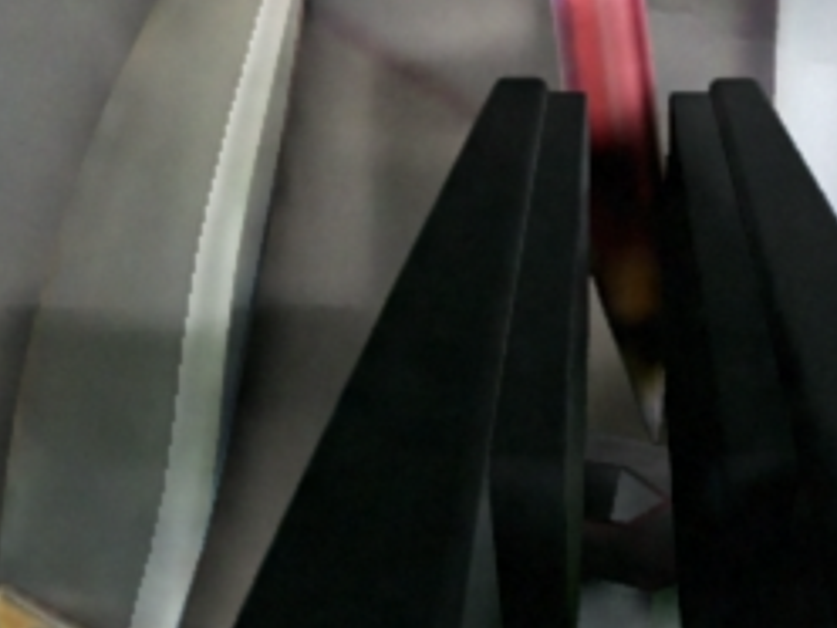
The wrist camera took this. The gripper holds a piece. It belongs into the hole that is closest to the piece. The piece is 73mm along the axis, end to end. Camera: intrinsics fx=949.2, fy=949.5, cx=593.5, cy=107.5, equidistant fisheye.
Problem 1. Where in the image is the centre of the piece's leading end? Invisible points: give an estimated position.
(653, 441)
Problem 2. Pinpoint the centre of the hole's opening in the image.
(583, 487)
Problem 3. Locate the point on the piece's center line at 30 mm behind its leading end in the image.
(609, 86)
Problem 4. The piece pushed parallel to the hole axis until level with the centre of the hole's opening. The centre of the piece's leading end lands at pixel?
(650, 458)
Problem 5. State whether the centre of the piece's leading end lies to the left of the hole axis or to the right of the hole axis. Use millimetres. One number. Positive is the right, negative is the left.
5
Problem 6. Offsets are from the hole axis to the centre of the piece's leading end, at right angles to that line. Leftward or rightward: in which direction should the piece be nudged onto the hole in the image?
Leftward
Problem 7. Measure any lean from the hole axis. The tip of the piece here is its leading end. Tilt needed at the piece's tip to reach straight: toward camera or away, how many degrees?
Toward, 6°
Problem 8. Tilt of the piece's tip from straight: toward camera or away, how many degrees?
Away, 6°
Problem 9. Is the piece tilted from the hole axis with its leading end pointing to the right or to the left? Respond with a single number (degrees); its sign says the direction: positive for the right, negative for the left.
17
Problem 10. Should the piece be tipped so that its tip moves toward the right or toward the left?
Its tip should move toward the left.
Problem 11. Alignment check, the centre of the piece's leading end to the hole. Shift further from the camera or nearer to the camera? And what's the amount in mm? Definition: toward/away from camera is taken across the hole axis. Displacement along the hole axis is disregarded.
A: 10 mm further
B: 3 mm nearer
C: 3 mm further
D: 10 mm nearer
D
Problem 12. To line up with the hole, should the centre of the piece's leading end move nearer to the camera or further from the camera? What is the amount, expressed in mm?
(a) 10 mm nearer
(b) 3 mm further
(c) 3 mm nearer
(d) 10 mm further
a
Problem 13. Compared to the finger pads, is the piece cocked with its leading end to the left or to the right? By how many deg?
Right, 8°
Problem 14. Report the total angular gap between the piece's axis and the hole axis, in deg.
18°
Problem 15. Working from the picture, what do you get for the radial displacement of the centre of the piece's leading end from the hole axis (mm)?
11 mm
